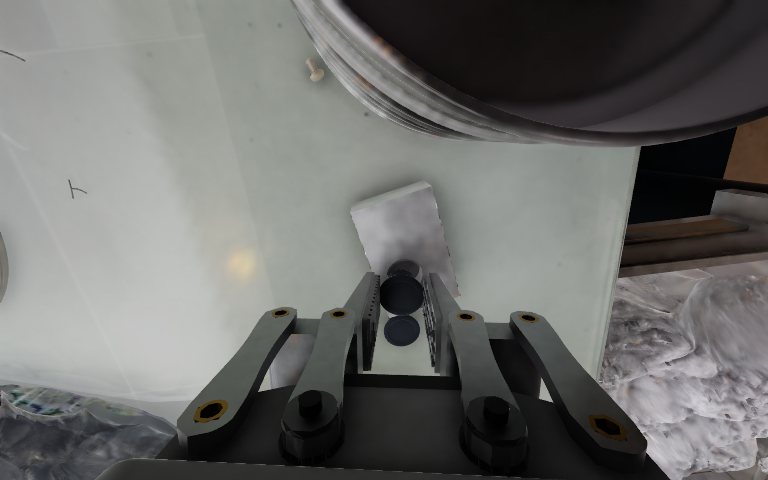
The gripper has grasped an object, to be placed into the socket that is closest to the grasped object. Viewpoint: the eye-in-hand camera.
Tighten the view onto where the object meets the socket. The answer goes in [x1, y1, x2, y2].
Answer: [350, 240, 450, 340]
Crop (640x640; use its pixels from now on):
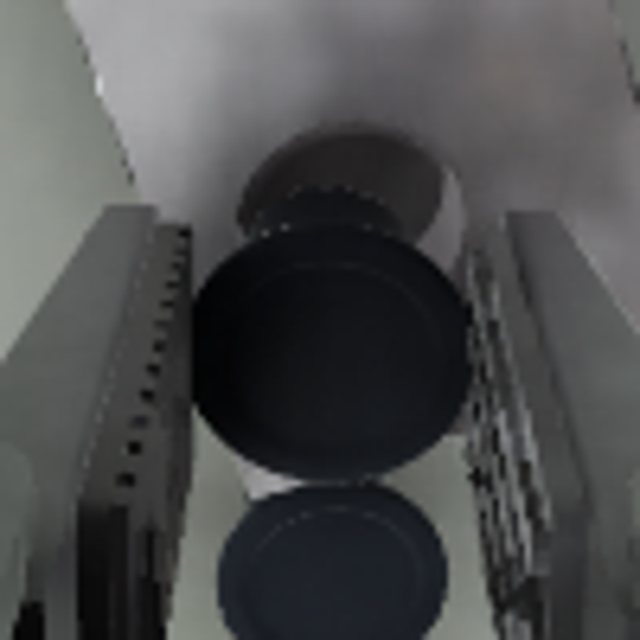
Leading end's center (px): (328, 263)
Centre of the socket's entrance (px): (350, 226)
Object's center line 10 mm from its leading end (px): (328, 319)
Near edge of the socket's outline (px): (324, 124)
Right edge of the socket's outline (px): (462, 198)
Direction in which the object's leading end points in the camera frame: [0.05, -0.36, 0.93]
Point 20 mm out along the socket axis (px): (380, 332)
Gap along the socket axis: 3.2 mm
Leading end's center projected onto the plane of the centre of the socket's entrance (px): (324, 247)
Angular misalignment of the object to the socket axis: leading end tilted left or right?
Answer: Right
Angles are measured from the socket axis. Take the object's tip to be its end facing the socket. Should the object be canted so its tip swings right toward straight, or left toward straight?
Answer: Left
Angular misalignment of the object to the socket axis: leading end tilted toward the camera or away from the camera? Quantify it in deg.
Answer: 0°
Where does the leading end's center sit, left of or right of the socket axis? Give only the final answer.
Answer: Left
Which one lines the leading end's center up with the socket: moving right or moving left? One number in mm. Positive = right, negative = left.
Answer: 2.9
